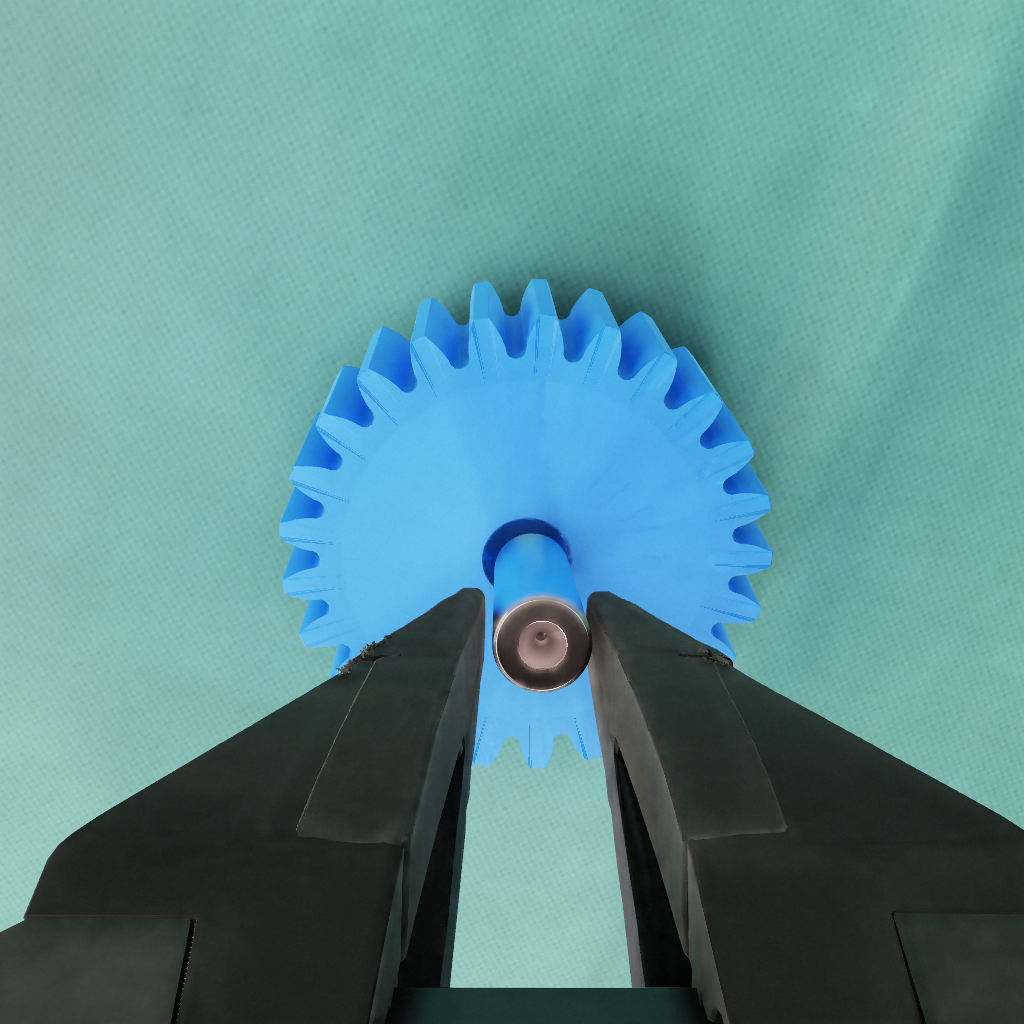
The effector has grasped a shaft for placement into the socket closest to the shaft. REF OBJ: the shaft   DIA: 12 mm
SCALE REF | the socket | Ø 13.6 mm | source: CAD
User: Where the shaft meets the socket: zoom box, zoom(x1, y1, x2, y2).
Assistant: zoom(430, 520, 740, 830)
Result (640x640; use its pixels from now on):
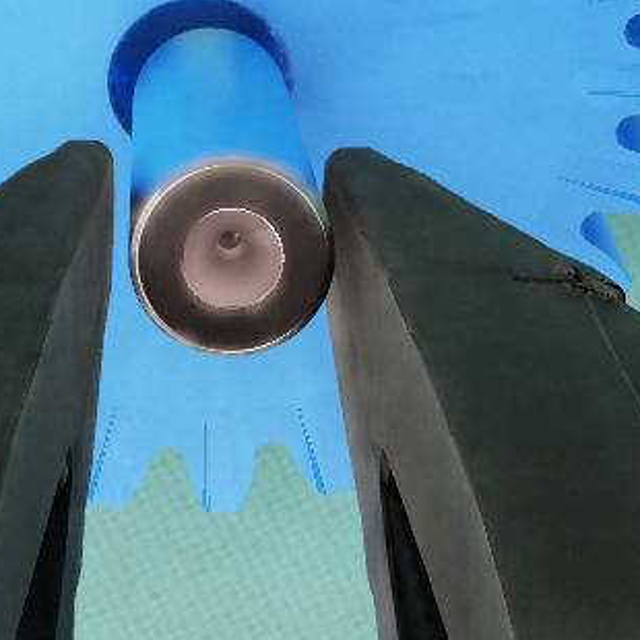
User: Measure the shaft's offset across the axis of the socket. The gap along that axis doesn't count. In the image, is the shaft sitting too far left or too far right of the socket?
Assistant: Right
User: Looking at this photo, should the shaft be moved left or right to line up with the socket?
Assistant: It should be moved left.
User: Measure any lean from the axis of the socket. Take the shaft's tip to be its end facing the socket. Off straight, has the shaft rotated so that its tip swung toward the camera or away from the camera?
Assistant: Away from the camera
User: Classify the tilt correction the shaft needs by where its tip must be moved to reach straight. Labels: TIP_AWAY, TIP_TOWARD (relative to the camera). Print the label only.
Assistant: TIP_TOWARD
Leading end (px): [210, 103]
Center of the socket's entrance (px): [200, 81]
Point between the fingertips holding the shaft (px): [219, 188]
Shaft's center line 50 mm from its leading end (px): [232, 258]
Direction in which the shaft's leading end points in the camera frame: [-0.01, -0.13, 0.99]
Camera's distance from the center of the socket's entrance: 19.6 cm
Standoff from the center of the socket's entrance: 4 mm
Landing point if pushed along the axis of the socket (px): [208, 81]
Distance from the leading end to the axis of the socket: 1 mm
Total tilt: 14°
